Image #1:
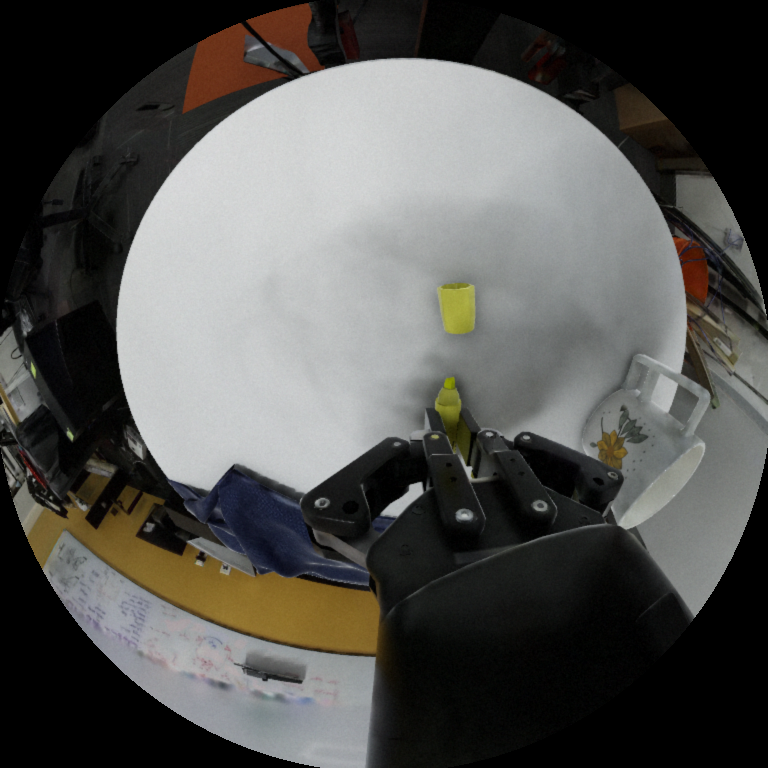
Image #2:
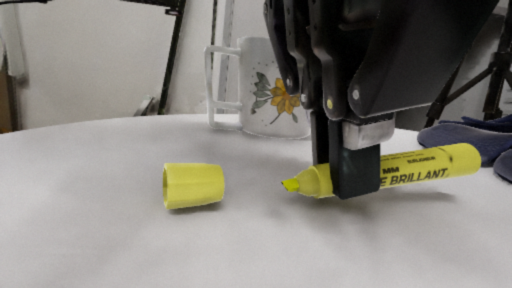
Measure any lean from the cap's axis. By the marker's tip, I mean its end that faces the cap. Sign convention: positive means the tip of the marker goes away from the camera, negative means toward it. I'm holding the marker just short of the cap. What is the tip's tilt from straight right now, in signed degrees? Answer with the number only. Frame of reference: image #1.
10
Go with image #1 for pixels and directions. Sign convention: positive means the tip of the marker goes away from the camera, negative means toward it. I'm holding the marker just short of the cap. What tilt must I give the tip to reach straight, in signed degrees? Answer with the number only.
-10
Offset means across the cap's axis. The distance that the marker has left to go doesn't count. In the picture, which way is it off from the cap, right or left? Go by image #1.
left
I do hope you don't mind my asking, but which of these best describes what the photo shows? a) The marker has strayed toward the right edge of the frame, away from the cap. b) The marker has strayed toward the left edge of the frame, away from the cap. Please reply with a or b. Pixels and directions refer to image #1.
b
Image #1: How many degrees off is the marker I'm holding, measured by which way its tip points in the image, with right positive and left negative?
7°
